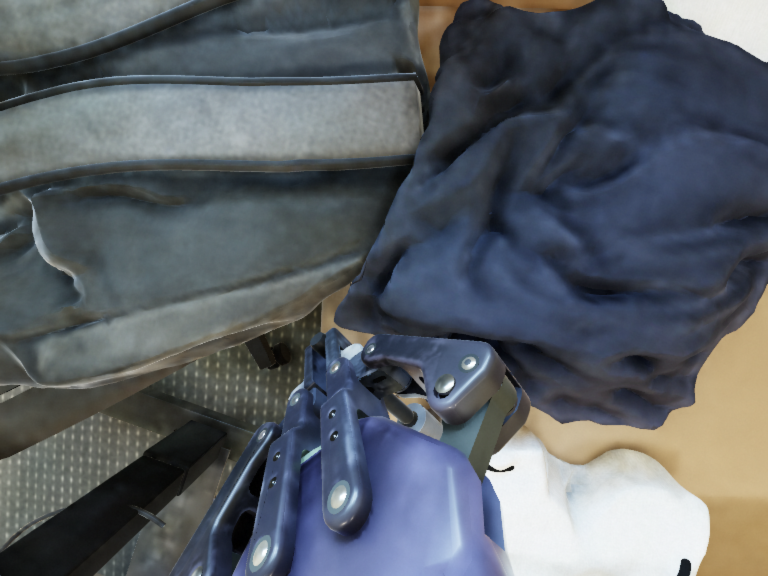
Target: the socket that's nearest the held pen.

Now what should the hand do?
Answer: Shift the held pen 2.6 mm away from the camera. Then push it straight in.

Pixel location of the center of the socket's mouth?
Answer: (410, 419)

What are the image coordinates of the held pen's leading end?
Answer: (408, 417)

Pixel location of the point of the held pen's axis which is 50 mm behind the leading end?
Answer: (365, 380)

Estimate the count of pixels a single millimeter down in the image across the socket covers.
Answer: 1.5

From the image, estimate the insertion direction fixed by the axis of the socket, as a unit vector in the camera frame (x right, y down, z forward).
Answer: [0.58, 0.68, 0.45]

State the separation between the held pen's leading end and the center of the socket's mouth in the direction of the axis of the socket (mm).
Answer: 5.4 mm

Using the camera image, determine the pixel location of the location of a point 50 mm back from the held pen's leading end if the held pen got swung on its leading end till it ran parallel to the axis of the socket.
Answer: (365, 379)

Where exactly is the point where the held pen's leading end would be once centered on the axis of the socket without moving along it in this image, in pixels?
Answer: (406, 415)

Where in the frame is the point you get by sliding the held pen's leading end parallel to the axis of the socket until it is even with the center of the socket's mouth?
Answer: (412, 421)
